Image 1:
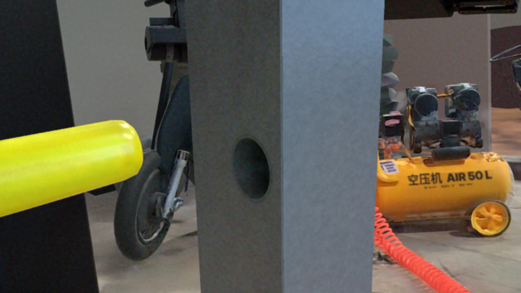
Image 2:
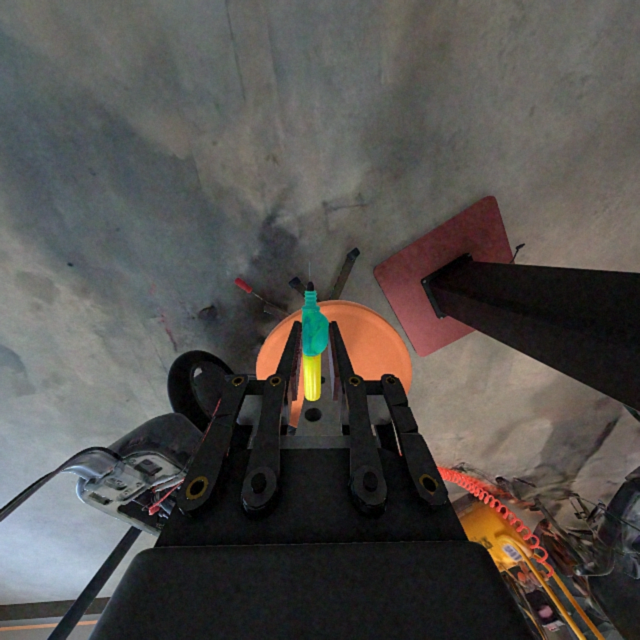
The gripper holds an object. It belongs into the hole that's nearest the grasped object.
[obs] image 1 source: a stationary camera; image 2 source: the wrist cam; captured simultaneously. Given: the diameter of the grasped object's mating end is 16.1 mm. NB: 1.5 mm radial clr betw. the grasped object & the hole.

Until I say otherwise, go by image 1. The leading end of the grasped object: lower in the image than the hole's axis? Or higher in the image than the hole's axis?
Higher
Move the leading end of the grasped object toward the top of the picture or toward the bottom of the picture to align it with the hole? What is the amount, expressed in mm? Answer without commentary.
12.5 mm down
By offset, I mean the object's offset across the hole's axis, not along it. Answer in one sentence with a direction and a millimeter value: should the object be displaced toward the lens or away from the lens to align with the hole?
It should be displaced 1.5 mm away from the lens.
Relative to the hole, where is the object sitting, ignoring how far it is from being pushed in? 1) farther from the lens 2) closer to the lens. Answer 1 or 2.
2
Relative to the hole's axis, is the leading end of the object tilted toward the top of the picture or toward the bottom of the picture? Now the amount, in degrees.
4° up
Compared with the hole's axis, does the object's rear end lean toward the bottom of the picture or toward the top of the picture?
Down
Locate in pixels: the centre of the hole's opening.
[250, 168]
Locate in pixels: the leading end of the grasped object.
[136, 145]
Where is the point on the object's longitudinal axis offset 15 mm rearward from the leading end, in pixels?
[77, 159]
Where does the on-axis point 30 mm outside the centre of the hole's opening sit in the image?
[159, 189]
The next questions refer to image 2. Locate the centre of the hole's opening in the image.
[313, 414]
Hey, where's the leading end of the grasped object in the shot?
[312, 397]
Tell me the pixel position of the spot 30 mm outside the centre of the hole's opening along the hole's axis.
[312, 392]
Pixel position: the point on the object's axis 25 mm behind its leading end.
[312, 375]
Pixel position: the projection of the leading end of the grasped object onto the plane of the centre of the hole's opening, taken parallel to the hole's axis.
[313, 424]
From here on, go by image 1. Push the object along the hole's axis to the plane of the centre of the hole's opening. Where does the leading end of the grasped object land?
[245, 128]
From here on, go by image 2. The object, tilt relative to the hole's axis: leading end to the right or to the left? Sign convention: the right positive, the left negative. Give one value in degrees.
-1
